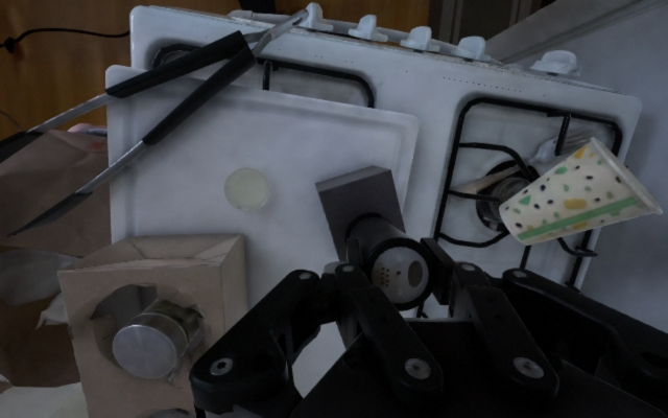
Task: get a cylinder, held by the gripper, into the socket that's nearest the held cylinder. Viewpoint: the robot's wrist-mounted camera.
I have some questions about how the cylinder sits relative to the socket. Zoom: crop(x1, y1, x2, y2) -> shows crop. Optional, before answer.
crop(270, 170, 460, 360)
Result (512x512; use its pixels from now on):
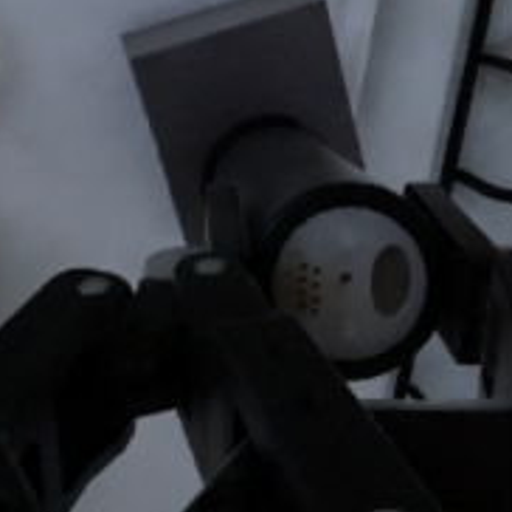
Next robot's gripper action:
Swing the cylinder's rear end 7 degrees right and 9 degrees toward the bottom of the picture, pivoting on its leading end. Move the cylinder 0.2 cm toward the top of the picture. Then push it straight in.
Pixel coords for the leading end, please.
[276, 192]
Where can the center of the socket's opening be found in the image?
[269, 182]
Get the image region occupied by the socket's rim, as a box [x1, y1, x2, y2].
[200, 114, 337, 247]
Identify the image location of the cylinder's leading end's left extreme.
[211, 193]
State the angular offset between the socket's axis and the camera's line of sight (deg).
24
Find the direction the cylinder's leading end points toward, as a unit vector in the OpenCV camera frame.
[0.01, -0.07, 1.00]
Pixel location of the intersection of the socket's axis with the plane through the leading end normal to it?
[273, 187]
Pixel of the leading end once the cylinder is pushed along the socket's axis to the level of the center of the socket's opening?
[273, 187]
